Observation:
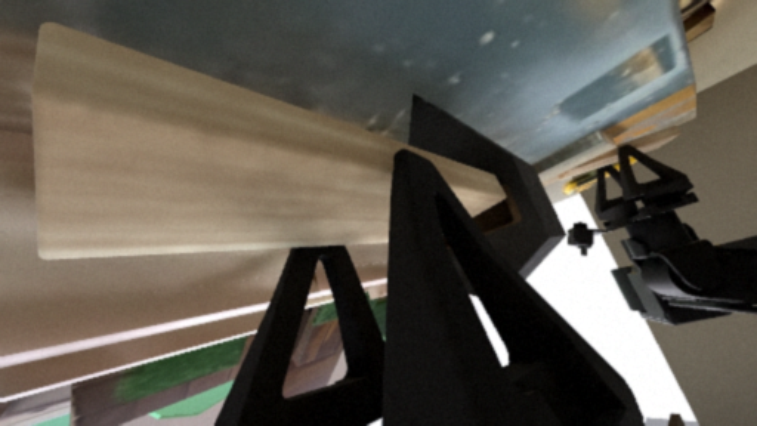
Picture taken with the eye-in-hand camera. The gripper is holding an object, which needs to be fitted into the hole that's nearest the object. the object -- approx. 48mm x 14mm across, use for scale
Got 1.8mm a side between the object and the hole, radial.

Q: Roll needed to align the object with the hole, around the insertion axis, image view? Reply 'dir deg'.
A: cw 6

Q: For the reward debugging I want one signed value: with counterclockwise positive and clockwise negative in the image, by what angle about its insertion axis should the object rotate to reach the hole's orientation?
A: -6°

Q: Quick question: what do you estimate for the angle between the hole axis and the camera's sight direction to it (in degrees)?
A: 27

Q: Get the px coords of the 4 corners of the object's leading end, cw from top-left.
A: (423, 219), (494, 173), (508, 197), (432, 241)

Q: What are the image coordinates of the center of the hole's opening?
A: (462, 223)

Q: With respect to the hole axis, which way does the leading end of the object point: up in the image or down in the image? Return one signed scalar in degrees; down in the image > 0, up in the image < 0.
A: 1

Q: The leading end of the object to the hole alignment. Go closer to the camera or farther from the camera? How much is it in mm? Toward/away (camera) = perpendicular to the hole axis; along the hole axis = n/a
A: 0.8 mm farther

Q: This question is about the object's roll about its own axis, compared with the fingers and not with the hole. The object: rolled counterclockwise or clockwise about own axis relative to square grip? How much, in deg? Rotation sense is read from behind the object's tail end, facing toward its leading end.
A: 6° counterclockwise

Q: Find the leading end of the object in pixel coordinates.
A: (461, 209)

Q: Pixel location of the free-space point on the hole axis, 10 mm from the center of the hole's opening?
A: (453, 223)

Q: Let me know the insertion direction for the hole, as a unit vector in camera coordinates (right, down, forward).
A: [0.67, 0.02, 0.74]

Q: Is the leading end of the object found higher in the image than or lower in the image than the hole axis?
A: higher

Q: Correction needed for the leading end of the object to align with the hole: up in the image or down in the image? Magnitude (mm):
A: 7.4 mm down

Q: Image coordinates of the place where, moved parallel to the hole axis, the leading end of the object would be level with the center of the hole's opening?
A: (463, 210)
